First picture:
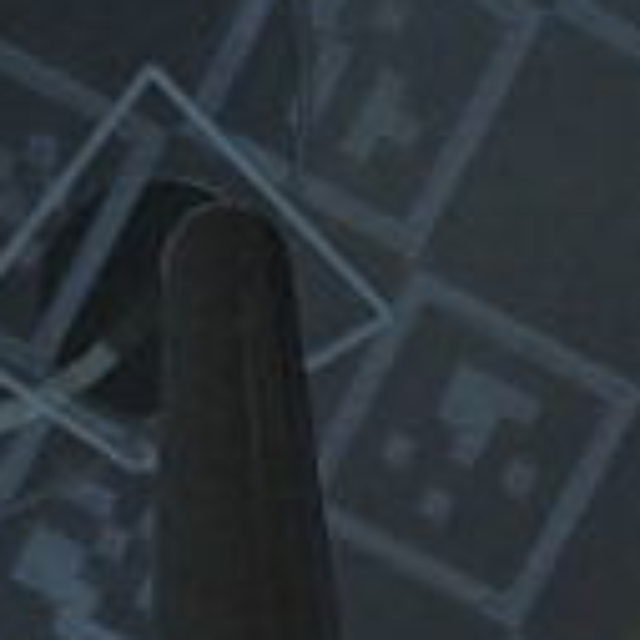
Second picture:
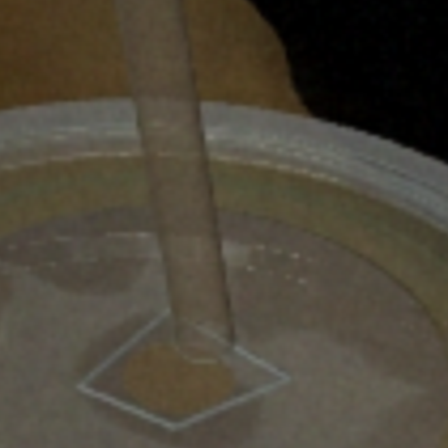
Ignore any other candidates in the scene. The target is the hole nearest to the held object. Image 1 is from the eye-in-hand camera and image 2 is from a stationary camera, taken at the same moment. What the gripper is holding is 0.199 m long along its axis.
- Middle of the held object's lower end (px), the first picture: (227, 266)
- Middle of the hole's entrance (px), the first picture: (179, 275)
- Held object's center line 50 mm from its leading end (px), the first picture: (237, 467)
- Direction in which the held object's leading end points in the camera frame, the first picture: [0.00, -0.31, 0.95]
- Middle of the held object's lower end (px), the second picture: (207, 343)
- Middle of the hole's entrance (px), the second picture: (188, 365)
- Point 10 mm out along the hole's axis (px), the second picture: (190, 289)
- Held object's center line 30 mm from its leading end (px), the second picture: (166, 102)
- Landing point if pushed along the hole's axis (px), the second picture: (206, 360)
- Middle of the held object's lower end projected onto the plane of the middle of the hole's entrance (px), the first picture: (220, 259)

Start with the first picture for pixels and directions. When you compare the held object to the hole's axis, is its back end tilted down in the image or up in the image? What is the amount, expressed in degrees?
Down, 1.0 deg

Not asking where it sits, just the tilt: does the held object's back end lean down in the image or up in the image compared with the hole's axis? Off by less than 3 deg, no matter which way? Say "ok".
ok

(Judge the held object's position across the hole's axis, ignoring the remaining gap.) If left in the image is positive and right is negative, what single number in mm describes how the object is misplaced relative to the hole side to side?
-1.9 mm

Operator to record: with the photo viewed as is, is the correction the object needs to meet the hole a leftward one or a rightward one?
Leftward

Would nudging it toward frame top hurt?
Yes

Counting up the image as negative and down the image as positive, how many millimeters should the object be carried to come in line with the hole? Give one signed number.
+0.7 mm

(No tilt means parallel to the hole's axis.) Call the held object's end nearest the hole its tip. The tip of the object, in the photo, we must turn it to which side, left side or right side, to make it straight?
left

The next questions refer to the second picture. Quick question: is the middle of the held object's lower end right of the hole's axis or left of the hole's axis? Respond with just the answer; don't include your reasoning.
Right
